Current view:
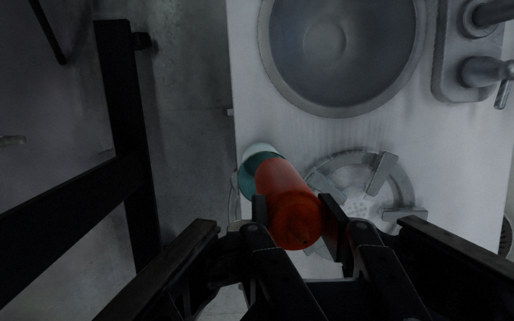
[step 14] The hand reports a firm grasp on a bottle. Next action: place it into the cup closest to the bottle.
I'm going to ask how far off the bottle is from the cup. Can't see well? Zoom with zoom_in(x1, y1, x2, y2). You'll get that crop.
zoom_in(180, 100, 340, 260)
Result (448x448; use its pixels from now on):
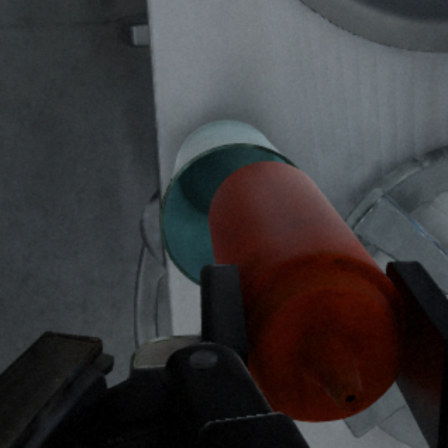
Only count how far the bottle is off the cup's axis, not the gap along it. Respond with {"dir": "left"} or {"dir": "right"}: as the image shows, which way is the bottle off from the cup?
{"dir": "right"}
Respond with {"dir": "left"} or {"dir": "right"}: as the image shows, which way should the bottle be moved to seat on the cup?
{"dir": "left"}
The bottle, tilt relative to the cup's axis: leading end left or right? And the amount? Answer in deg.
1° left
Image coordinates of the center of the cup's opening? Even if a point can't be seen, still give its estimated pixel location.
(239, 221)
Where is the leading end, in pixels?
(266, 217)
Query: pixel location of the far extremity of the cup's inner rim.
(259, 288)
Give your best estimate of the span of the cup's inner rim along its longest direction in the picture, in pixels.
151
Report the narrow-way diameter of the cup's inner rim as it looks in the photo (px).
143
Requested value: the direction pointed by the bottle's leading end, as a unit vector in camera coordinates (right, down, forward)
[-0.06, -0.23, 0.97]
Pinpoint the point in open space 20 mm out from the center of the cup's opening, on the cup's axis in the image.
(244, 242)
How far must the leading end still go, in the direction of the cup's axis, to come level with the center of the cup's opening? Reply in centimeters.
0.56 cm
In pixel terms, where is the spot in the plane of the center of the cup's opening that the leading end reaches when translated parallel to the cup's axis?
(264, 211)
